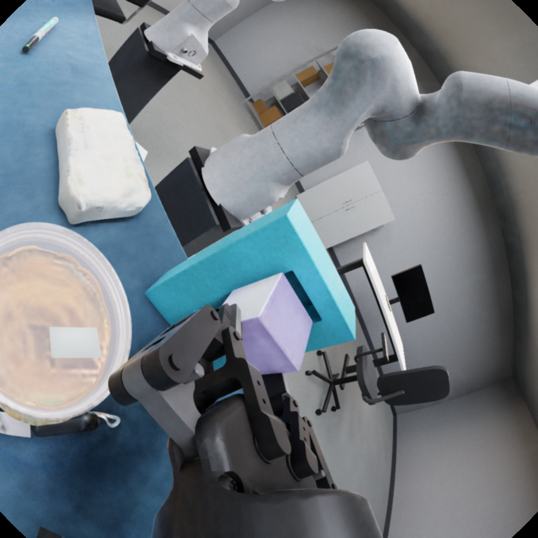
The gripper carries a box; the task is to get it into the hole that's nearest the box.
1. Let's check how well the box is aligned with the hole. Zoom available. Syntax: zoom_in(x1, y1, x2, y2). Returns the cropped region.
zoom_in(190, 200, 390, 400)
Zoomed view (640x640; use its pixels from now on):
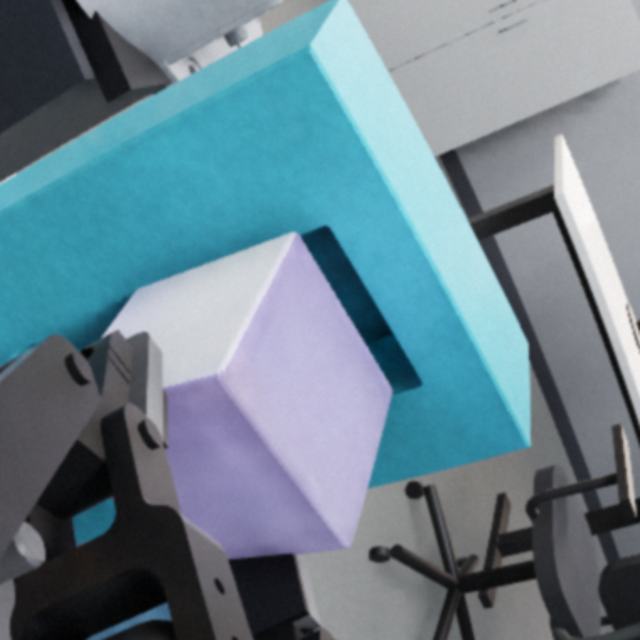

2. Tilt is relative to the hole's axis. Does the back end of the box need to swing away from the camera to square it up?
No

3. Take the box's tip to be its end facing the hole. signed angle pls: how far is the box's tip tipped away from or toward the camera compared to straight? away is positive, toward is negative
-3°

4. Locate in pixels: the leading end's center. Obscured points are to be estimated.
(263, 338)

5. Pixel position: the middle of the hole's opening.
(290, 340)

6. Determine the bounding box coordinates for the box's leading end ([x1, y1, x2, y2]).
[135, 228, 395, 425]

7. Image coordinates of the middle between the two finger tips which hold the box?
(186, 464)

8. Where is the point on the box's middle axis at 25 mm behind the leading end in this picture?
(230, 405)

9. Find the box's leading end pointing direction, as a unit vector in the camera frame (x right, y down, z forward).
[0.31, -0.51, 0.80]

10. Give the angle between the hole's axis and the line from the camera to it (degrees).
40

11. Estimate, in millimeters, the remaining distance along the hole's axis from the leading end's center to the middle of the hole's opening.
2.4 mm

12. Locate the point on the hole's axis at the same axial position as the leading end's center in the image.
(288, 346)

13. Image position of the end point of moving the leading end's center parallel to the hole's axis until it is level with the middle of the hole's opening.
(265, 332)

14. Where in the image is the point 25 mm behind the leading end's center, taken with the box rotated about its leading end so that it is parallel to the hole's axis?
(237, 404)
